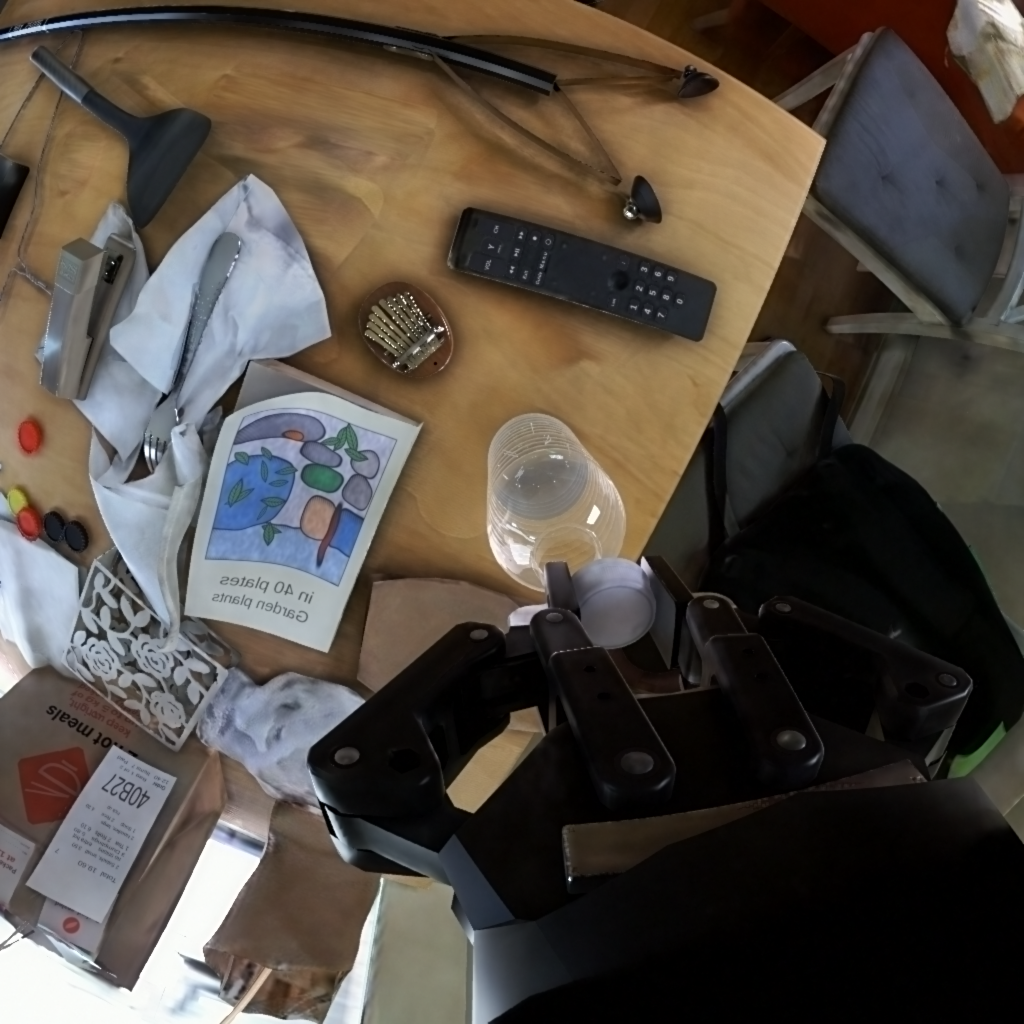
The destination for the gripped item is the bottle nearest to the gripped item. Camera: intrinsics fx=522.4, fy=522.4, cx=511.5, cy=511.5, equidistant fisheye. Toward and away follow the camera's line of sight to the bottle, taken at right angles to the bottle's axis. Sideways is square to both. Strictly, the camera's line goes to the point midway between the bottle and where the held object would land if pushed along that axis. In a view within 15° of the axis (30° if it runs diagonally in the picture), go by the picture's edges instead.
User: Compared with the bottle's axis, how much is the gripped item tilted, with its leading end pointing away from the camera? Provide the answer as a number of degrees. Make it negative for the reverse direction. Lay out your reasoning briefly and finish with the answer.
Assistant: Leading end at [607, 594]
10 mm back along its center line: [612, 614]
If it were straight, that would be at [613, 609]
The difference has a component of 3.8 px away from the camera
At about 2.78 px/mm, that's 3.8 / 2.78 = 1.4 mm
Its rear end leans asin(1.4 / 10) = 8° that way, so its leading end points towards the camera
Answer: -8

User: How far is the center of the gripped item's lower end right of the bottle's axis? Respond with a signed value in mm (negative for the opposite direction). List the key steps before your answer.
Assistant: Leading end at [607, 594], bottle at [567, 558]
Gap along the axis ≈ 35.6 mm
Pushed straight on, it lands at [588, 551]
Its miss has a component of 22.1 px right
Scale that way ≈ 2.63 px/mm
Offset = 22.1 / 2.63 = 8.4 mm
Answer: +8.4
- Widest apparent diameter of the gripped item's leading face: 89 px
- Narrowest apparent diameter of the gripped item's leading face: 69 px
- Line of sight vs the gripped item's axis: 38°
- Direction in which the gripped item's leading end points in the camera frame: [-0.02, -0.46, 0.89]
